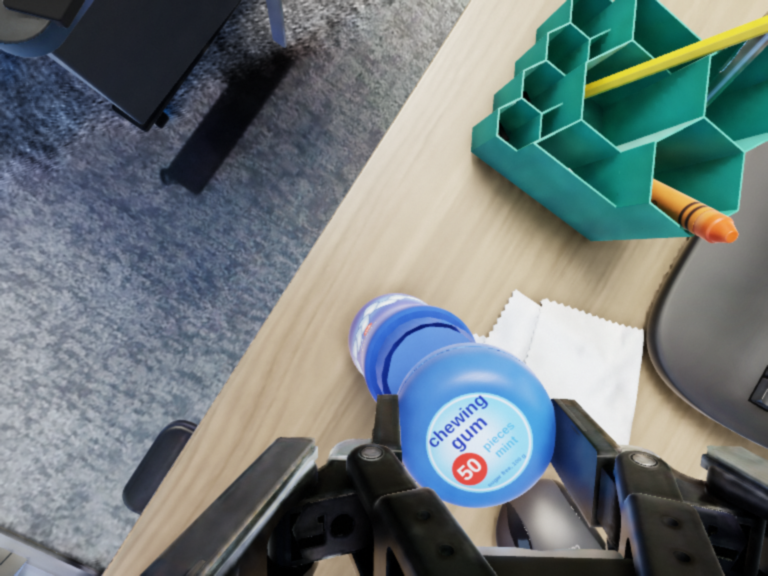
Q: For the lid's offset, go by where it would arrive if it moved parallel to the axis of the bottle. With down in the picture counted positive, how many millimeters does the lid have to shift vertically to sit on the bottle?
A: -4.7 mm
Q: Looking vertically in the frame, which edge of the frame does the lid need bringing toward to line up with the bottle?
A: The top edge
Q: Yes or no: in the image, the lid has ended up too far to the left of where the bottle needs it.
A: No
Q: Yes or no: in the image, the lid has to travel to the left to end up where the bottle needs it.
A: Yes
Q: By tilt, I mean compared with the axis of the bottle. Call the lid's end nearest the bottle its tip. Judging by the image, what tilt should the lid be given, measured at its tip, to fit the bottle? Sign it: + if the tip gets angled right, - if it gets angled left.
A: -12°
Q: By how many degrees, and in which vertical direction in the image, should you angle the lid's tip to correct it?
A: 5° down
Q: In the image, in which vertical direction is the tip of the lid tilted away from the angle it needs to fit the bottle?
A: Up
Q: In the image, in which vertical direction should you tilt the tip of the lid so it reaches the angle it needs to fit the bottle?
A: Down
